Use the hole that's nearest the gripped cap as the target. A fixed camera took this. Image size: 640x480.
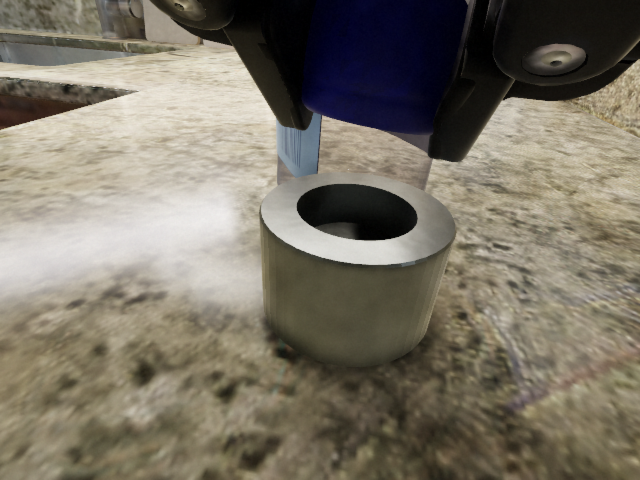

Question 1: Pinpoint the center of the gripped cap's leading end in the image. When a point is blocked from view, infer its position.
(370, 119)
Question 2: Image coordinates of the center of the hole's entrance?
(356, 208)
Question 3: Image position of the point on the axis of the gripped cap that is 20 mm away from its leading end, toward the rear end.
(397, 10)
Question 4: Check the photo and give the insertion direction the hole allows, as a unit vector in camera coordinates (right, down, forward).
[-0.05, 0.84, 0.54]
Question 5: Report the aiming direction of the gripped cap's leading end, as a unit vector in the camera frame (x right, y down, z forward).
[-0.19, 0.88, 0.44]
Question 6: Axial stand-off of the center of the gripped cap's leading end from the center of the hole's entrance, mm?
24.8 mm
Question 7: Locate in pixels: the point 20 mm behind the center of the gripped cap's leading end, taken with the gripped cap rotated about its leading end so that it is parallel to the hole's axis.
(384, 7)
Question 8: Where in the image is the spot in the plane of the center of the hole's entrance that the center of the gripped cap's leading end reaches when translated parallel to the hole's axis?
(357, 221)
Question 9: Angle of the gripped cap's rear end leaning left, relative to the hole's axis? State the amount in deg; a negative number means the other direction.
-6.8
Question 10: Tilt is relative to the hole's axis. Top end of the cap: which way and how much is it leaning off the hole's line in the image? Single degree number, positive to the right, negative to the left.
6.8°
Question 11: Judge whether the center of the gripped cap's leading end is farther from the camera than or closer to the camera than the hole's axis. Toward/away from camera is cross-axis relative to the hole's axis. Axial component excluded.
closer
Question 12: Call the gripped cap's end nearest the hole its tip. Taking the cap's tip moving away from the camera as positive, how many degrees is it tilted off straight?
-6.8°
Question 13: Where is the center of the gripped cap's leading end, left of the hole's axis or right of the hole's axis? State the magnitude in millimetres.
right, 0.5 mm
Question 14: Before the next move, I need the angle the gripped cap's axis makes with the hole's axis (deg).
9.6 degrees
